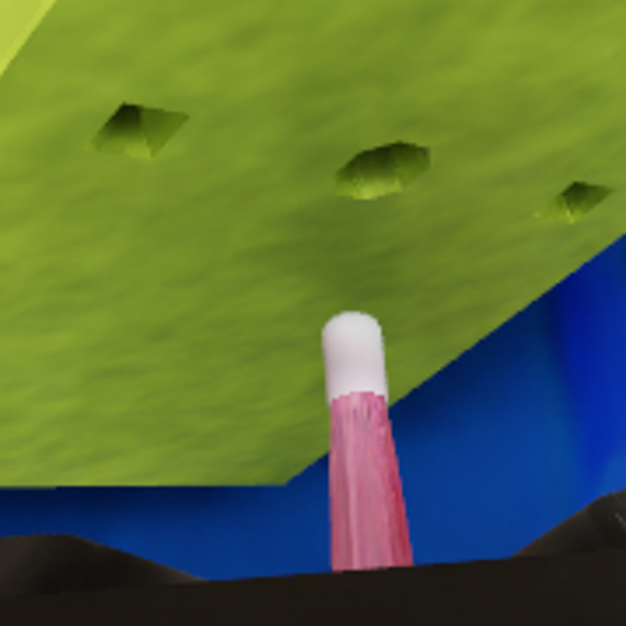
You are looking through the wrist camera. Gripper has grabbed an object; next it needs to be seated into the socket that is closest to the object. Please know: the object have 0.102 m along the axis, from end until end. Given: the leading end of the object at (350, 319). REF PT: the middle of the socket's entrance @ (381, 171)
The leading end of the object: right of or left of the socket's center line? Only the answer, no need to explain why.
Left
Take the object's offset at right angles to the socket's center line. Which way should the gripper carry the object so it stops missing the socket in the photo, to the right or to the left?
It should carry it to the right.
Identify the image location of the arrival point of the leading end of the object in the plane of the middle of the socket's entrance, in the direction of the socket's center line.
(304, 171)
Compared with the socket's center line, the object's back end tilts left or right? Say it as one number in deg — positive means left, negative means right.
10.5
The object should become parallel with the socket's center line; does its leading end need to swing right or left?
Left
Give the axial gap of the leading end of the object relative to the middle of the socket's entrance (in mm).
16 mm
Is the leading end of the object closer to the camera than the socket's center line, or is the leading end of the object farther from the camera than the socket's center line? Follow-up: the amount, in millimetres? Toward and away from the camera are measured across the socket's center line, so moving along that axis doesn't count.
Closer, 5 mm
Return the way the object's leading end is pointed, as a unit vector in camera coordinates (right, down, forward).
[-0.06, -0.85, 0.52]
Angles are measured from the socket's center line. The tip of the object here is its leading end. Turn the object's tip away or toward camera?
toward
